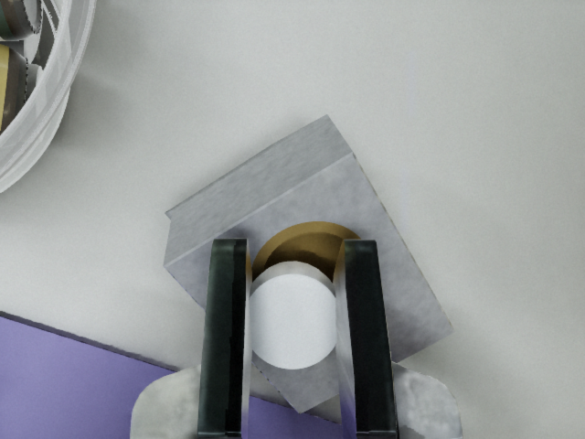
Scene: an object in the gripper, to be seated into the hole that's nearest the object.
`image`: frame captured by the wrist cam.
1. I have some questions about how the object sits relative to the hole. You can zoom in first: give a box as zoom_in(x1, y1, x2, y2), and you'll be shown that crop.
zoom_in(150, 180, 380, 410)
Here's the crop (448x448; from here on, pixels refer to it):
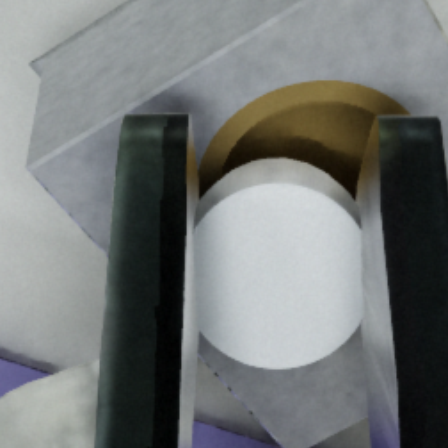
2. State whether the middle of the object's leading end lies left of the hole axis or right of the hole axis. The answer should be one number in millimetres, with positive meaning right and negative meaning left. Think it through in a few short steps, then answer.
Leading end at [276, 240], hole at [315, 186]
Gap along the axis ≈ 5.5 mm
Pushed straight in, it lands at [271, 213]
Its miss has a component of 49.7 px left
Scale that way ≈ 7.9 px/mm
Offset = 49.7 / 7.9 = 6.3 mm
=> -6.3
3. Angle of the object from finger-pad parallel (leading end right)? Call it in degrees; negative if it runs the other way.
2
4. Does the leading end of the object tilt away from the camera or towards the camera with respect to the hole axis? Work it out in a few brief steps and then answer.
Leading end at [276, 240]
10 mm back along its center line: [277, 267]
If it were straight, that would be at [288, 294]
The difference has a component of 25.3 px towards the camera
At about 6.91 px/mm, that's 25.3 / 6.91 = 3.7 mm
Its tail end leans asin(3.7 / 10) = 22° that way, so its leading end points away from the camera
=> away
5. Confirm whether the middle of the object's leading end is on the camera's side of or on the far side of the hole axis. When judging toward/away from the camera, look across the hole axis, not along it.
far side
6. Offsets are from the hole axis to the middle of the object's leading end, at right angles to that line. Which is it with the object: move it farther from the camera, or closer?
Move it closer to the camera, 2.5 mm.
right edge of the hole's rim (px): [409, 162]
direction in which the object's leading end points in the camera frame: [-0.01, -0.13, 0.99]
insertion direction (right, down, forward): [-0.13, -0.47, 0.87]
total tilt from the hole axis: 22°
